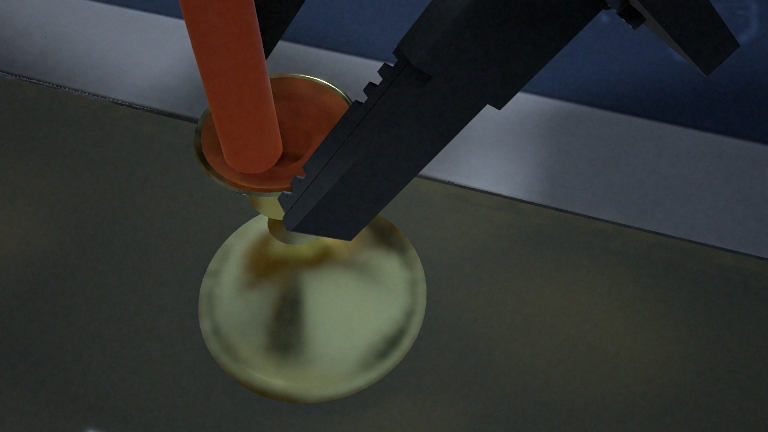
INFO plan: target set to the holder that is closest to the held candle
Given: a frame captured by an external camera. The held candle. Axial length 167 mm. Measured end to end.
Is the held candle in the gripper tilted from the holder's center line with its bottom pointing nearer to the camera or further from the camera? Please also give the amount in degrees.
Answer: nearer, 2.5 degrees
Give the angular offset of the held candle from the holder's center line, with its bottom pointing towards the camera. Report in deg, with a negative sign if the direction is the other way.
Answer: 2.5
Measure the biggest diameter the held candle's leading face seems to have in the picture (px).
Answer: 59 px
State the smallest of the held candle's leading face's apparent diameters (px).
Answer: 41 px
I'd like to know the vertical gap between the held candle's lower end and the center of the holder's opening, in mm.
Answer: 1.3 mm
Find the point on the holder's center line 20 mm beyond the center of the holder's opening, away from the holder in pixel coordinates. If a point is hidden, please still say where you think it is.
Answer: (261, 52)
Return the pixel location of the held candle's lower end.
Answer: (254, 154)
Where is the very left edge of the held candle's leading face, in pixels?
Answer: (225, 160)
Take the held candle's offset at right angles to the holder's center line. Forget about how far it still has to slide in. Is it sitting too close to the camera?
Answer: Yes
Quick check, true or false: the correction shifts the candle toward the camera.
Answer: False
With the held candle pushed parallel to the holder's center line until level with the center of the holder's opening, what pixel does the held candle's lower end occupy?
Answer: (255, 158)
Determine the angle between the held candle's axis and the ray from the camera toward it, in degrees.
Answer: 45.7 degrees
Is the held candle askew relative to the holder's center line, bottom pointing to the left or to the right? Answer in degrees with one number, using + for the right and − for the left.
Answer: -1.0
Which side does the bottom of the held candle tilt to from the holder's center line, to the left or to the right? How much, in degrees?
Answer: left, 1.0 degrees
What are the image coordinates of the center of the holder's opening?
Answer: (277, 128)
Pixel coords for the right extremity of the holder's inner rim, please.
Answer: (349, 112)
